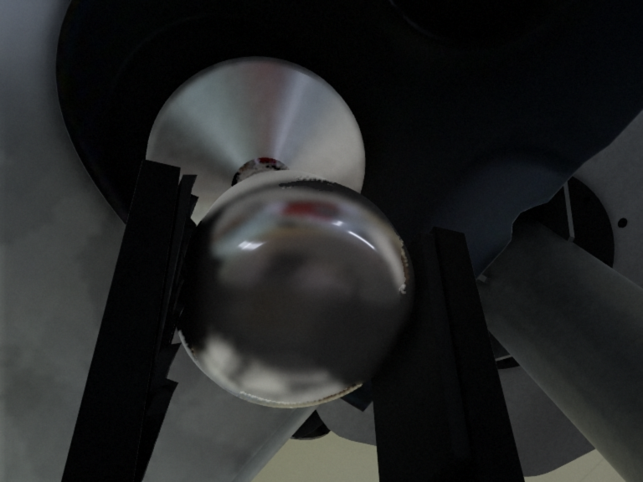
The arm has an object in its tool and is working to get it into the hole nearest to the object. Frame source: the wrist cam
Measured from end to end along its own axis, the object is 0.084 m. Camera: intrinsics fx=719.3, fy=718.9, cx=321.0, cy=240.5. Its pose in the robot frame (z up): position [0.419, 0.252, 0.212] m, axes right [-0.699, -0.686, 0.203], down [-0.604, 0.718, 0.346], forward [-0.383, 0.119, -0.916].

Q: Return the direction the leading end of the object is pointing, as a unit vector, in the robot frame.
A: [0.03, -0.07, -1.00]
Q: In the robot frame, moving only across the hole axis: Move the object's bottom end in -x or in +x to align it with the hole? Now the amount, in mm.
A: +x, 9.0 mm
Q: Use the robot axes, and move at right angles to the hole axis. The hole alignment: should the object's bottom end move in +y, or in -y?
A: +y
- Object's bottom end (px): (256, 164)
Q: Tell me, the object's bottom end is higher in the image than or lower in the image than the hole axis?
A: Lower
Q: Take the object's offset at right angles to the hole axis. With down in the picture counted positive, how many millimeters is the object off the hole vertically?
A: 5.3 mm
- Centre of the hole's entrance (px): (224, 136)
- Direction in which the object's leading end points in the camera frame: [-0.18, -0.41, 0.89]
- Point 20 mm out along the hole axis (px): (230, 153)
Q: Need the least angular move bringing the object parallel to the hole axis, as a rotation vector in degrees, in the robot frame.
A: [4, 2, 0]
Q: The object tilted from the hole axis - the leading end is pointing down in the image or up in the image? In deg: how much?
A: Up, 4°
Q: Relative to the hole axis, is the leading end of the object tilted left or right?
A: Right
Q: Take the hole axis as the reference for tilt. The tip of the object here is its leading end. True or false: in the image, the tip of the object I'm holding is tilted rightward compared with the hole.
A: True
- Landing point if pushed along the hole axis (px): (251, 153)
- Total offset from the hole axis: 9.1 mm
